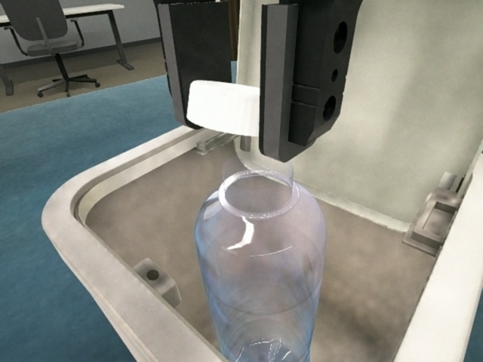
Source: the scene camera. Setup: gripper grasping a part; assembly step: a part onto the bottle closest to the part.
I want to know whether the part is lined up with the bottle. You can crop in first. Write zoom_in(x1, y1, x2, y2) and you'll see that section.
zoom_in(140, 20, 350, 230)
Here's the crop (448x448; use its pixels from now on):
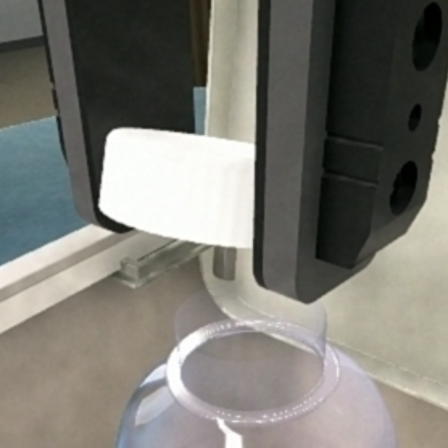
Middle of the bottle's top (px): [251, 362]
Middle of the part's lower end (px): [206, 221]
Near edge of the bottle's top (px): [257, 422]
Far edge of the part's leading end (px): [203, 203]
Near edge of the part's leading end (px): [211, 245]
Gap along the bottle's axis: 28 mm
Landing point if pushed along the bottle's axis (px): [219, 370]
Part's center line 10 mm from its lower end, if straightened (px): [201, 154]

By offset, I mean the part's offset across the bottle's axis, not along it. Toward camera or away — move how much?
2 mm away from the camera.

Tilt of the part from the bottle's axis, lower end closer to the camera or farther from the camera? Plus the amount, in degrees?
14 degrees closer

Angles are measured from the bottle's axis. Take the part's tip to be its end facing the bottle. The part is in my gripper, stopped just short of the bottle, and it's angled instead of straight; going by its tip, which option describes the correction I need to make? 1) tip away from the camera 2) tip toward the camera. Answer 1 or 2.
1

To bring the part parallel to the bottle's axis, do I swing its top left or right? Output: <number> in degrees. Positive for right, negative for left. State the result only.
-13

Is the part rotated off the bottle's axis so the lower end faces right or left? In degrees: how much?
13 degrees left
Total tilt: 19 degrees
